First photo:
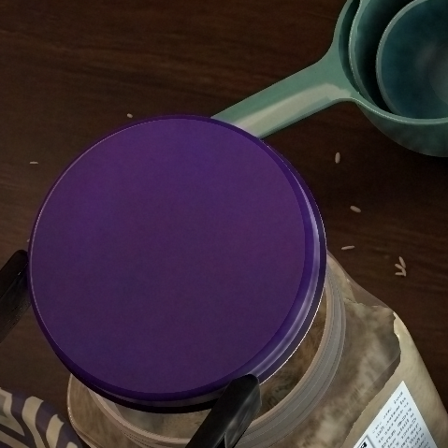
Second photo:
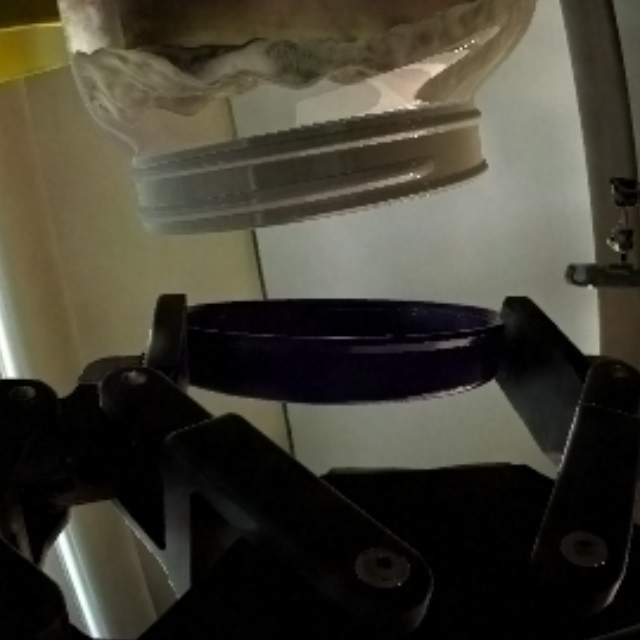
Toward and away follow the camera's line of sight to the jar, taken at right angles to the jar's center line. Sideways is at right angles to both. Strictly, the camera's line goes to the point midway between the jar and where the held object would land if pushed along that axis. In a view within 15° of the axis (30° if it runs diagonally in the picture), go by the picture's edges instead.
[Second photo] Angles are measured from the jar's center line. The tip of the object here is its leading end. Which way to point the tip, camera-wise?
Toward the camera.
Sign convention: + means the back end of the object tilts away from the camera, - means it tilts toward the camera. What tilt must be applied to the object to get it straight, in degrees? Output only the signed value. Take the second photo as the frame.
+10.4
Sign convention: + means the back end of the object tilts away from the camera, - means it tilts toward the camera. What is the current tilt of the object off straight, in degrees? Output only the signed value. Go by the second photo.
-10.4
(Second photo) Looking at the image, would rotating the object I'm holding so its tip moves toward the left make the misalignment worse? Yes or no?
No
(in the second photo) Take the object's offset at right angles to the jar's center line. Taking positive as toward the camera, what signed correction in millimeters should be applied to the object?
+4.3 mm
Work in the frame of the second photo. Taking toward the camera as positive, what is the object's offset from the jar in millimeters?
-4.3 mm
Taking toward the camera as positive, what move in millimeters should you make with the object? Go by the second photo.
4.3 mm
